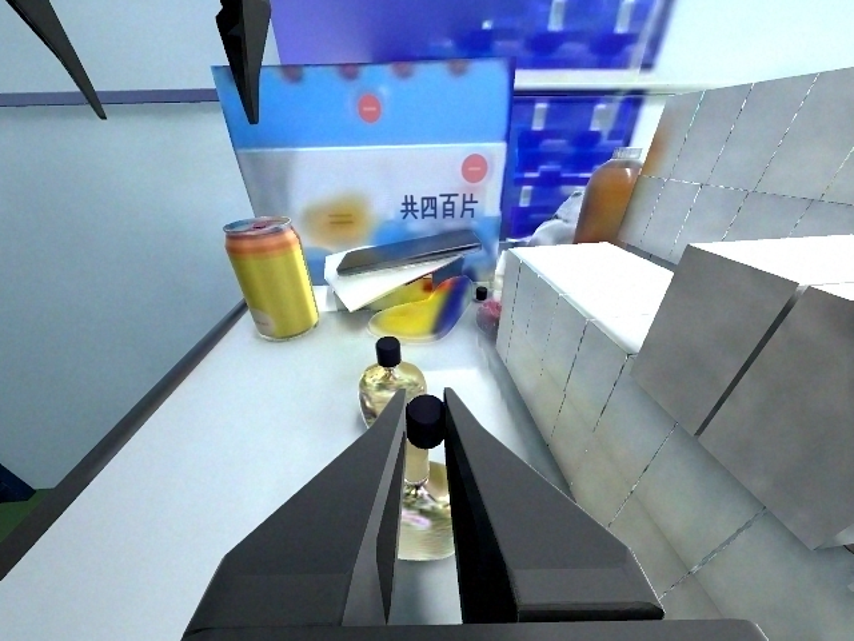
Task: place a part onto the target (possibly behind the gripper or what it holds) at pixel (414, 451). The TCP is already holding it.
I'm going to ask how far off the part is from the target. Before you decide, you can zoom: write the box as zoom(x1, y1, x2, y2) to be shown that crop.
zoom(350, 360, 490, 500)
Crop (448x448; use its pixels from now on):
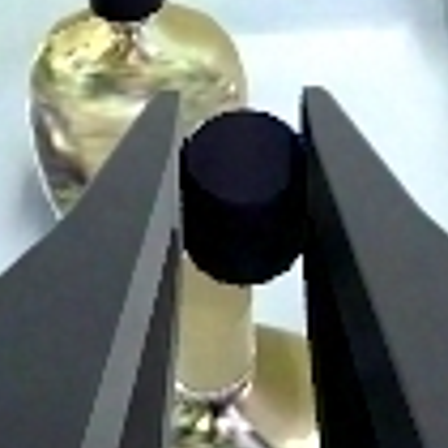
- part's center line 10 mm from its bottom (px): [243, 176]
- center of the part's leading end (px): [244, 231]
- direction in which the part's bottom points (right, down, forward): [0.00, 0.84, 0.55]

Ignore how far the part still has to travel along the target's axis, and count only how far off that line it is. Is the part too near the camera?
No

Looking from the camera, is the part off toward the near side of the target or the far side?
Far side
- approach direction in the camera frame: [0.02, 0.85, 0.52]

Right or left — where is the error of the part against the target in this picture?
Right

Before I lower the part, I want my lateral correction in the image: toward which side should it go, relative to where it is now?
The left.

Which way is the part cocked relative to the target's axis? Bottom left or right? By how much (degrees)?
1° left

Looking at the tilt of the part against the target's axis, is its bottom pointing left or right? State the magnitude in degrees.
1° left
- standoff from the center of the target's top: 8.8 mm
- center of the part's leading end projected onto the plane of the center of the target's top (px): [245, 277]
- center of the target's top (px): [205, 292]
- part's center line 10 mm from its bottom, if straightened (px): [241, 174]
